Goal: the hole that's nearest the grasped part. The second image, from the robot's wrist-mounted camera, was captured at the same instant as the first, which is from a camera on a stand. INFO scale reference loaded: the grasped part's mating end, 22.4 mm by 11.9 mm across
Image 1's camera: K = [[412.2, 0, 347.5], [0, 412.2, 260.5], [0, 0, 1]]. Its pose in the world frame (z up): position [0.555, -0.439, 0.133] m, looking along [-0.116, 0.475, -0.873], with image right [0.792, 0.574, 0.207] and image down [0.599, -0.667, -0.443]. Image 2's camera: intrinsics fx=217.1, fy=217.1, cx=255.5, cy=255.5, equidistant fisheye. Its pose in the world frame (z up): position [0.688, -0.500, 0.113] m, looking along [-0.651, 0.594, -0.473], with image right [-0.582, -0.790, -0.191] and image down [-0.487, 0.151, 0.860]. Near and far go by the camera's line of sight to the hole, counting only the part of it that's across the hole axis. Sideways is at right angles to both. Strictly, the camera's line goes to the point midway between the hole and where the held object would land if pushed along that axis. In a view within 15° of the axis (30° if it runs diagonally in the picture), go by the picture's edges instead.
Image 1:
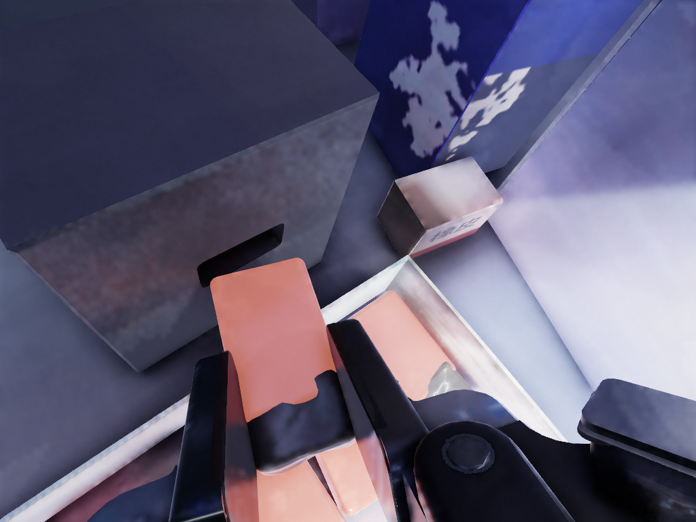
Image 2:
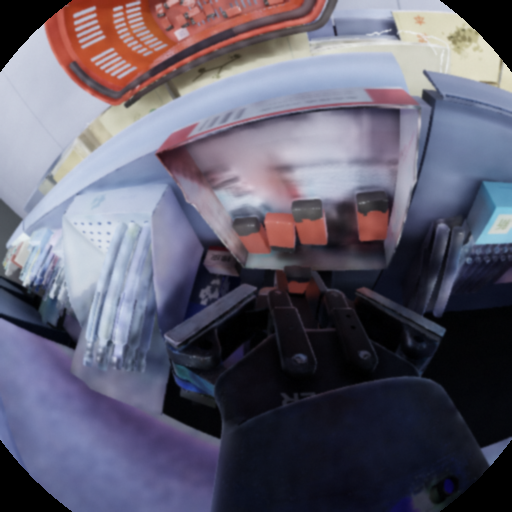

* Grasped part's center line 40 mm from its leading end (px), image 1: (306, 442)
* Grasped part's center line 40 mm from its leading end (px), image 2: (297, 272)
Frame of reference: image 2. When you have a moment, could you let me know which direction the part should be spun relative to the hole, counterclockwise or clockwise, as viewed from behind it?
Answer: Clockwise
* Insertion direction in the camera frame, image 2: [0.36, 0.51, 0.78]
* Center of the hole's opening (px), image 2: (293, 290)
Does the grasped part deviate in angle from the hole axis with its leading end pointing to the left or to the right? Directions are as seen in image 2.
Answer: Left
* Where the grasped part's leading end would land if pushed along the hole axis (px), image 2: (293, 290)
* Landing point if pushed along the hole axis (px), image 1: (244, 255)
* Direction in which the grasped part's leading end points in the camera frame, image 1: [-0.33, -0.83, 0.45]
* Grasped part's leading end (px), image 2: (291, 287)
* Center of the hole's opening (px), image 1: (243, 254)
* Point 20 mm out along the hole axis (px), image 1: (290, 317)
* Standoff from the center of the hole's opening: 6.5 mm
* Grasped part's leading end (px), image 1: (259, 275)
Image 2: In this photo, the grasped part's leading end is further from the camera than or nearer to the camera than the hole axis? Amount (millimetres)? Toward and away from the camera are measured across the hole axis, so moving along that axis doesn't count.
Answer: Further, 0.8 mm
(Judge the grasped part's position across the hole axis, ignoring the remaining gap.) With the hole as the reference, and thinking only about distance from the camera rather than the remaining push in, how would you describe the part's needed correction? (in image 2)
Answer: Closer to the camera
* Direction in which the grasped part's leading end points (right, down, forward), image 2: [0.04, 0.40, 0.91]
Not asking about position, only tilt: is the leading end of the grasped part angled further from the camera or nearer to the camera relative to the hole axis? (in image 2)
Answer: Further
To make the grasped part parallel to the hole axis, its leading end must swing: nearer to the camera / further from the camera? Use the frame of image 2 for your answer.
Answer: Nearer
